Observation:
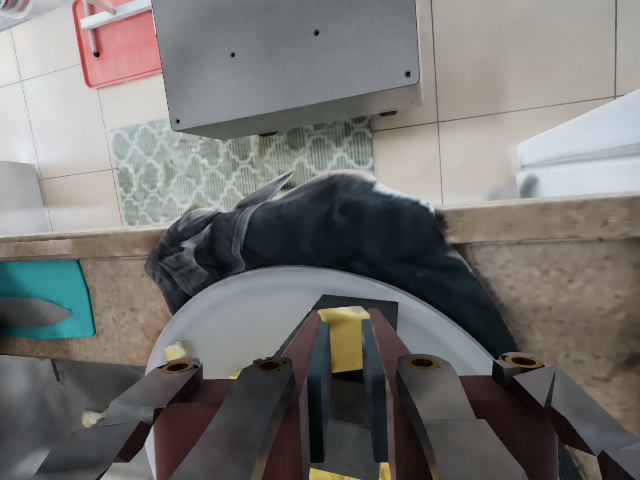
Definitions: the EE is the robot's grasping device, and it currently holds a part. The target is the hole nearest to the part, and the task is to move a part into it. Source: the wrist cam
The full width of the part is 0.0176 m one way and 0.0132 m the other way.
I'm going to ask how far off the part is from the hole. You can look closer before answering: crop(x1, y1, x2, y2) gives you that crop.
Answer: crop(230, 270, 440, 480)
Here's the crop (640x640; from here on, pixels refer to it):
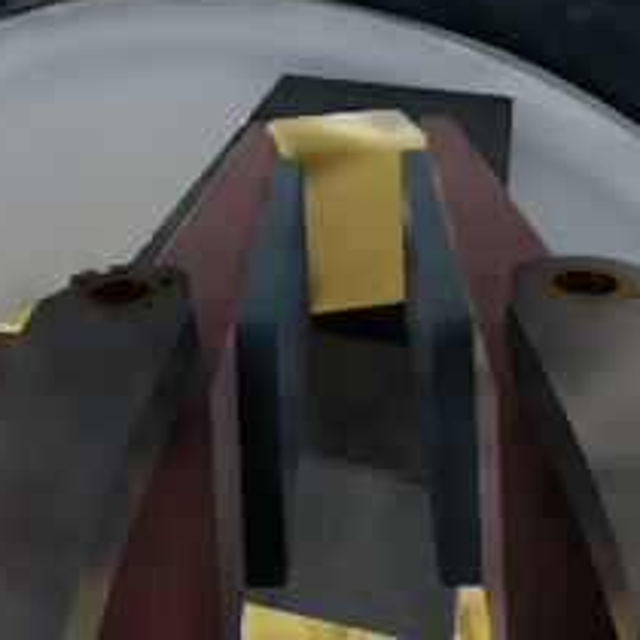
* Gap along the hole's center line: 8.5 mm

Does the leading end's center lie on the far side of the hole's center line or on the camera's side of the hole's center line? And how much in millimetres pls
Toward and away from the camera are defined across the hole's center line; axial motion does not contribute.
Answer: Camera's side, 10.9 mm

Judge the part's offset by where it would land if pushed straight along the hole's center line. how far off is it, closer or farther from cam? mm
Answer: closer, 10.9 mm
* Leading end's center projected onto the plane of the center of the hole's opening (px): (347, 346)
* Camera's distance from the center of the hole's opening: 15.1 cm
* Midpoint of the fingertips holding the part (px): (354, 207)

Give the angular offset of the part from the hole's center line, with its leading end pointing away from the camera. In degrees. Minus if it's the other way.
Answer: -1.5

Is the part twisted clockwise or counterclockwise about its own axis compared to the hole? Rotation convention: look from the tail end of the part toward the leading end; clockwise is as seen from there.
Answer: Counterclockwise

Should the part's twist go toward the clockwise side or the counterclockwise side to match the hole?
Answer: clockwise

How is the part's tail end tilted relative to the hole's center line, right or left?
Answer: Left

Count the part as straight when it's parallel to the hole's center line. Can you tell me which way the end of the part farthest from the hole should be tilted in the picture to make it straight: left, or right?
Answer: Right

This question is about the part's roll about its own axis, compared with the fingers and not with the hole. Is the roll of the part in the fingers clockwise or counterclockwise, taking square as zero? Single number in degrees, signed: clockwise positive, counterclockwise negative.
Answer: -15.9
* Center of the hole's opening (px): (350, 299)
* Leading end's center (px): (349, 283)
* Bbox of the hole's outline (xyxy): [252, 256, 439, 349]
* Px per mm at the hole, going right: 7.5

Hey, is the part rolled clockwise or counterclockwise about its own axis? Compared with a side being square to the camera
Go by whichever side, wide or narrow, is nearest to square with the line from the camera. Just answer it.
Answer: Counterclockwise
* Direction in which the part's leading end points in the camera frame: [0.02, 0.99, 0.14]
